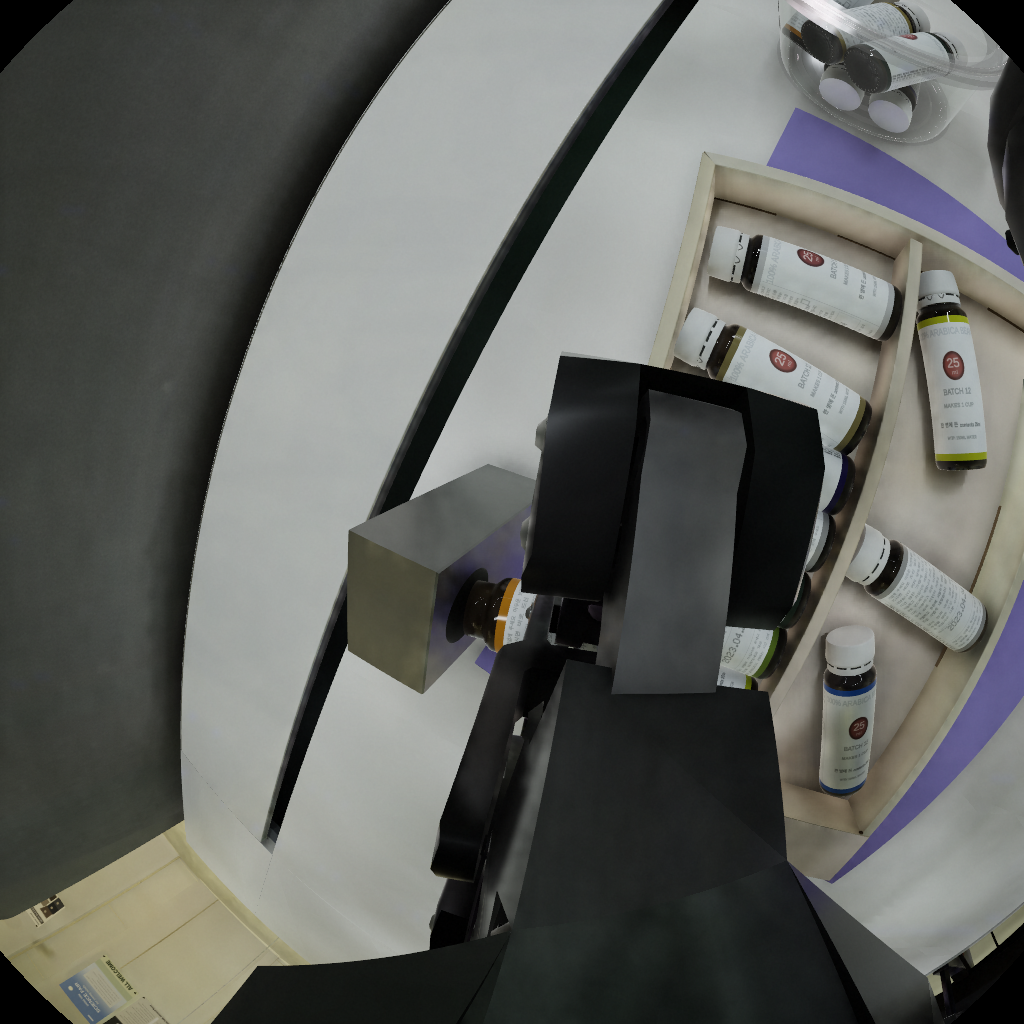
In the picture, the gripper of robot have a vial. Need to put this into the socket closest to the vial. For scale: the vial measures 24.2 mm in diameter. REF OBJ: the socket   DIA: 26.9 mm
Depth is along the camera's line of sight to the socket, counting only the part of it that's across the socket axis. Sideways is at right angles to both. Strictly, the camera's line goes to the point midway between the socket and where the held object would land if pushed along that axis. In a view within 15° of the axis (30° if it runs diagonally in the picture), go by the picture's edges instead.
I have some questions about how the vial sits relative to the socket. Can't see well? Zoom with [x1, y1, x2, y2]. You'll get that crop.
[420, 540, 570, 690]
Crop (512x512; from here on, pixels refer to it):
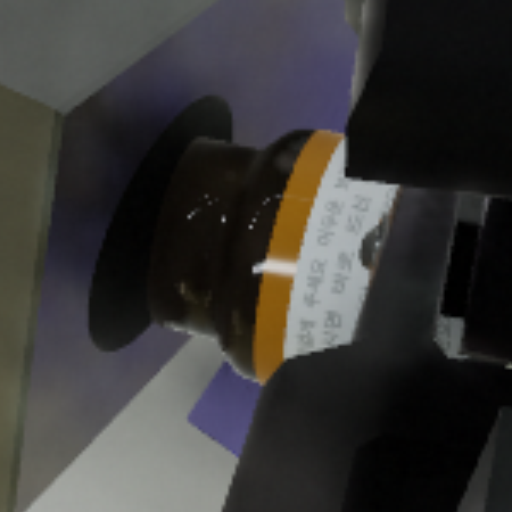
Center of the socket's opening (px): (164, 225)
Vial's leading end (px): (182, 231)
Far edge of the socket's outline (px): (202, 242)
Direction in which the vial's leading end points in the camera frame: [-0.96, -0.17, 0.22]
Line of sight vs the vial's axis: 75°
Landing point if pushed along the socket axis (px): (156, 219)
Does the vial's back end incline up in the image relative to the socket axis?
Yes
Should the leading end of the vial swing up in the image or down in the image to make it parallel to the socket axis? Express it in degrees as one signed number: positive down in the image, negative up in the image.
-11
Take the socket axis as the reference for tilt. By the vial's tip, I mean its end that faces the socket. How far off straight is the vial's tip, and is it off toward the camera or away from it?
3°, toward the camera
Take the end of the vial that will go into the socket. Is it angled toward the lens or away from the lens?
Toward the lens
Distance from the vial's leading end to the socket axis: 2.6 mm
